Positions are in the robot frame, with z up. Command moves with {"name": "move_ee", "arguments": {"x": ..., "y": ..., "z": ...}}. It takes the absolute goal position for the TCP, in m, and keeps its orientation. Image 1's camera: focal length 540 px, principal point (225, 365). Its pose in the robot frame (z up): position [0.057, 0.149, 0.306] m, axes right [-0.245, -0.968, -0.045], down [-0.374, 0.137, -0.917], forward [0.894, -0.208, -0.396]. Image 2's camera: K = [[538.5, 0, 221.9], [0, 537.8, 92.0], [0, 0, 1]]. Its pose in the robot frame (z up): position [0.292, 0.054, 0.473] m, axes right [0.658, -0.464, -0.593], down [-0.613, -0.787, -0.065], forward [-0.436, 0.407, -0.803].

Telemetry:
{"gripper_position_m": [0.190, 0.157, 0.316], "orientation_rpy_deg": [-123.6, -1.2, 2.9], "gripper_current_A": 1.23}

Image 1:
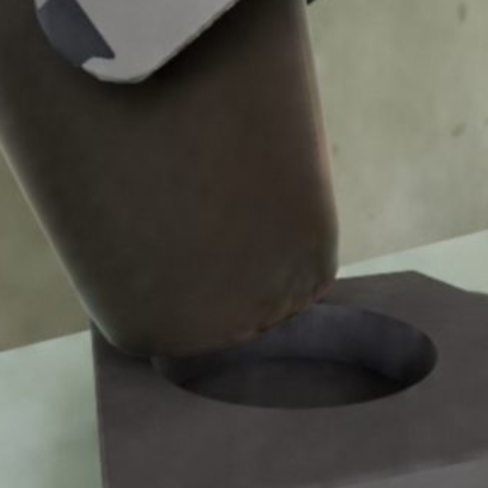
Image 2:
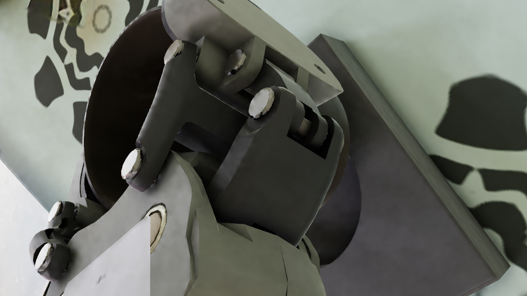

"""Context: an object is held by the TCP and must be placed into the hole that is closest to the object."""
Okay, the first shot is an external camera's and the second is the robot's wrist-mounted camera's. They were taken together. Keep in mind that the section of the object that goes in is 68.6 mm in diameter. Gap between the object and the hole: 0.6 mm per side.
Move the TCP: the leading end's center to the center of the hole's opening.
{"name": "move_ee", "arguments": {"x": 0.173, "y": 0.144, "z": 0.307}}
